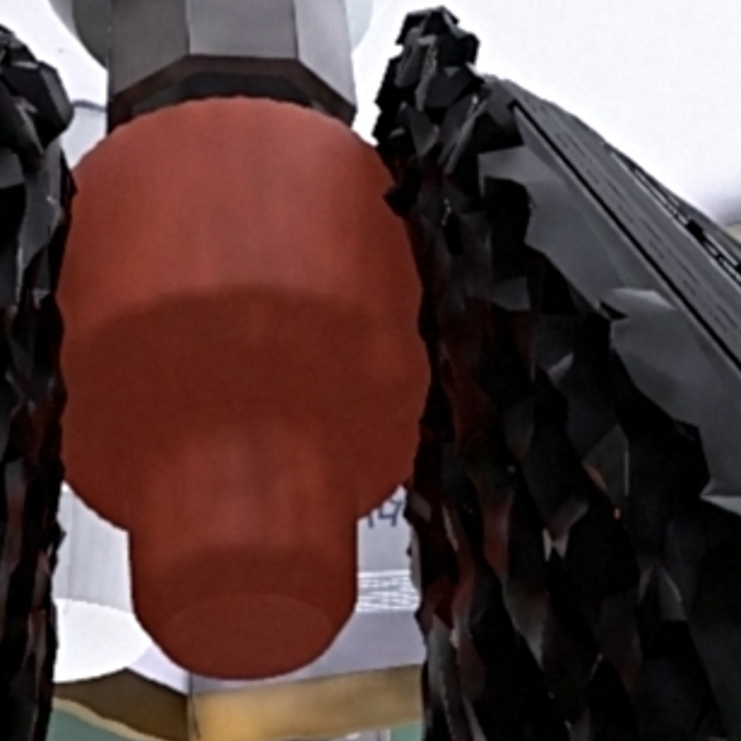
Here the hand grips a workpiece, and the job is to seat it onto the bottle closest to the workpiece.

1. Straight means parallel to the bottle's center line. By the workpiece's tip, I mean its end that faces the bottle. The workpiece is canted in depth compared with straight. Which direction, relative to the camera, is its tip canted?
Away from the camera
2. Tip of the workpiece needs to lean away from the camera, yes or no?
No
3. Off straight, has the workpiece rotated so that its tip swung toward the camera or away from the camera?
Away from the camera
